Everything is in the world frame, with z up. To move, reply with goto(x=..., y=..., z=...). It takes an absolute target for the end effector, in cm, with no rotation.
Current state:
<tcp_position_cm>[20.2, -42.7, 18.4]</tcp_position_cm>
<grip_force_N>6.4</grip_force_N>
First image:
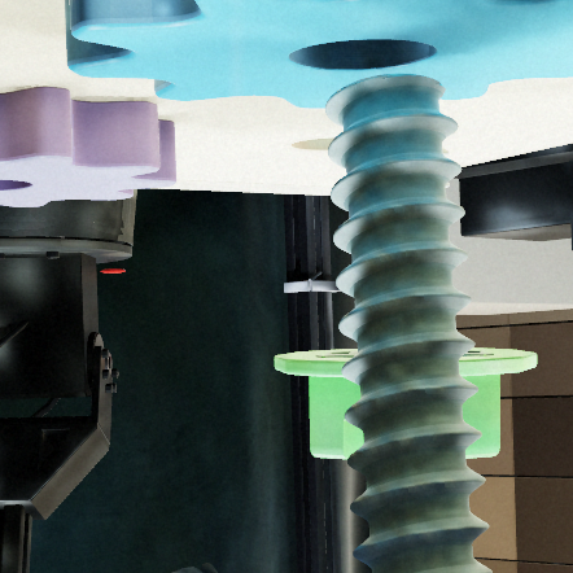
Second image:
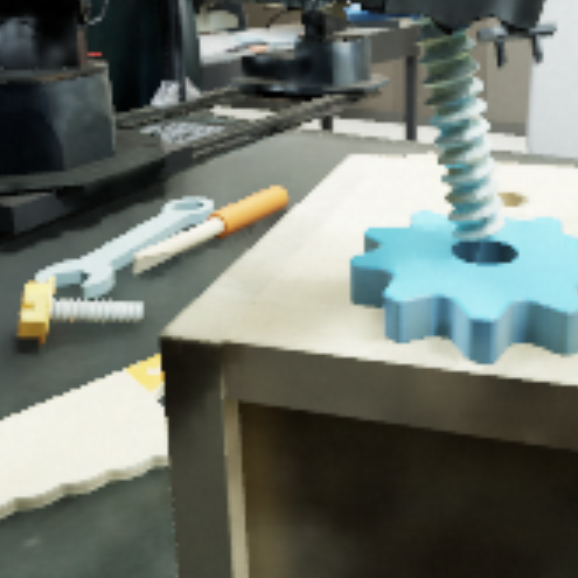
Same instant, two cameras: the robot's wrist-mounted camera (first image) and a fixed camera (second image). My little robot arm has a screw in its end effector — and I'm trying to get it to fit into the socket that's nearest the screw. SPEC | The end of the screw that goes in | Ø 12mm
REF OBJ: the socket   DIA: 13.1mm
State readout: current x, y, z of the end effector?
[20.2, -42.7, 18.4]

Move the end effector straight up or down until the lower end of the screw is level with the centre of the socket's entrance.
goto(x=20.2, y=-42.7, z=18.1)
